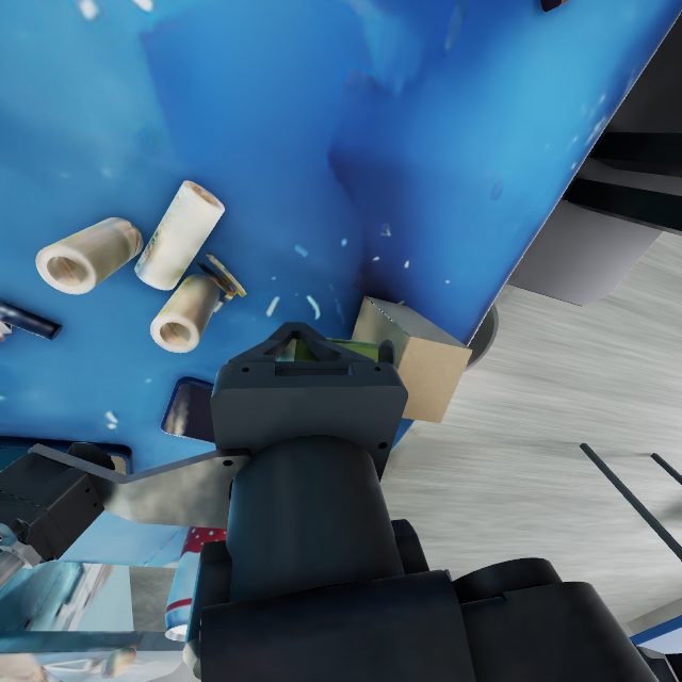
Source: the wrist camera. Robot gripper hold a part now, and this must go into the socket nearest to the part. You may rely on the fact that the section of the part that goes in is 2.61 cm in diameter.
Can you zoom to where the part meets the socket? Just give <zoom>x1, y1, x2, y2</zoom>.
<zoom>220, 270, 400, 450</zoom>
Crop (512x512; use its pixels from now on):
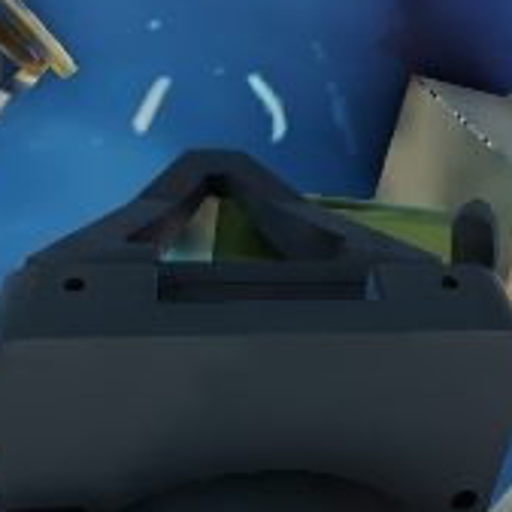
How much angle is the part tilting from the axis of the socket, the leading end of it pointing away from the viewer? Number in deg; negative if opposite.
-13
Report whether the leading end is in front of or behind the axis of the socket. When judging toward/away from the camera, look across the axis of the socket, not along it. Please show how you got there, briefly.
Leading end at [439, 265], socket at [464, 270]
Gap along the axis ≈ 3.1 mm
Pushed straight in, it lands at [452, 268]
Its miss has a component of 12.4 px away from the viewer
Scale that way ≈ 1.8 px/mm
Offset = 12.4 / 1.8 = 6.9 mm
Final answer: behind
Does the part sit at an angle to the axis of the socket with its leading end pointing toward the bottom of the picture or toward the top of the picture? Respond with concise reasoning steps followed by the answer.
Leading end at [439, 265]
50 mm back along its center line: [218, 243]
If it were straight, that would be at [223, 224]
The difference has a component of 20.1 px toward the bottom of the picture
At about 4.61 px/mm, that's 20.1 / 4.61 = 4.4 mm
Its tail end leans asin(4.4 / 50) = 5° that way, so its leading end points toward the top of the picture
Final answer: up
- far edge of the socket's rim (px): [440, 265]
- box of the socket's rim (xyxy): [438, 209, 493, 332]
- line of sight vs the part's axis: 80°
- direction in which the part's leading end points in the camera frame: [0.99, 0.10, 0.05]
